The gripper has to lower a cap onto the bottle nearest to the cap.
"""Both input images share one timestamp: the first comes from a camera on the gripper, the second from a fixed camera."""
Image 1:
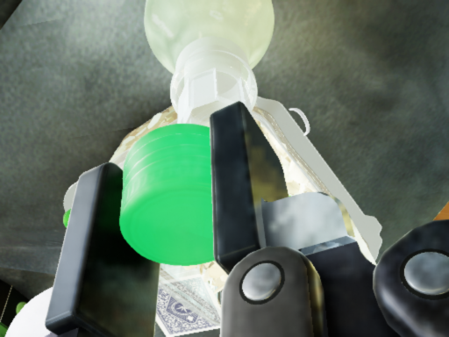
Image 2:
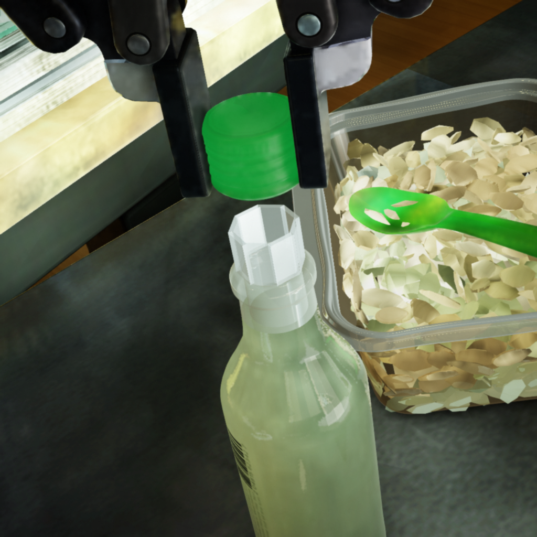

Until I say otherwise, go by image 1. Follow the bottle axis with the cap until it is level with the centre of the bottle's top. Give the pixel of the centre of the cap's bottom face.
[185, 107]
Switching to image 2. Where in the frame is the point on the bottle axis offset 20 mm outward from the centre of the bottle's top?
[252, 165]
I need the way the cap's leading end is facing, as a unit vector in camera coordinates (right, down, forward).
[0.15, 0.79, 0.60]
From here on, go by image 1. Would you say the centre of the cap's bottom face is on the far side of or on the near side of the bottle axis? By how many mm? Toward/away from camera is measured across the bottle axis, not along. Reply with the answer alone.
near side, 6.6 mm
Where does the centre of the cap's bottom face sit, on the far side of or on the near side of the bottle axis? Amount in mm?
near side, 6.6 mm
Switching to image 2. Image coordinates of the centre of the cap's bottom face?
[261, 176]
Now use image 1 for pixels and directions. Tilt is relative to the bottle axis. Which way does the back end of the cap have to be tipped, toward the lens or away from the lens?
Toward the lens
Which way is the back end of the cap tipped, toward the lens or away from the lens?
Away from the lens
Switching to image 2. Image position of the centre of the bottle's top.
[263, 224]
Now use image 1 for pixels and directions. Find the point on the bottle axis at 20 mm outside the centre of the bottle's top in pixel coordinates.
[219, 179]
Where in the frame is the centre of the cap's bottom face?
[184, 166]
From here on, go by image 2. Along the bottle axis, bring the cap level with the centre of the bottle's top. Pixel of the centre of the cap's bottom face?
[273, 245]
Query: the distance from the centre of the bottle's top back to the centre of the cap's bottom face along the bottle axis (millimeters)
22.8 mm
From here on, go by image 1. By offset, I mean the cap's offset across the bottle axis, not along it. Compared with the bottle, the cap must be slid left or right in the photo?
Right
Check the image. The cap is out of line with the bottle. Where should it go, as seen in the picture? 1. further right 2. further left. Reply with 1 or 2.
1
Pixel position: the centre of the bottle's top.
[216, 128]
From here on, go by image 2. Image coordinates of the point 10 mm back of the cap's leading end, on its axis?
[254, 142]
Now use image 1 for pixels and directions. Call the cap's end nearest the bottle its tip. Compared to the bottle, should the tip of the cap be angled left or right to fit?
Right.
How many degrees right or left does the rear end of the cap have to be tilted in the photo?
2° left.
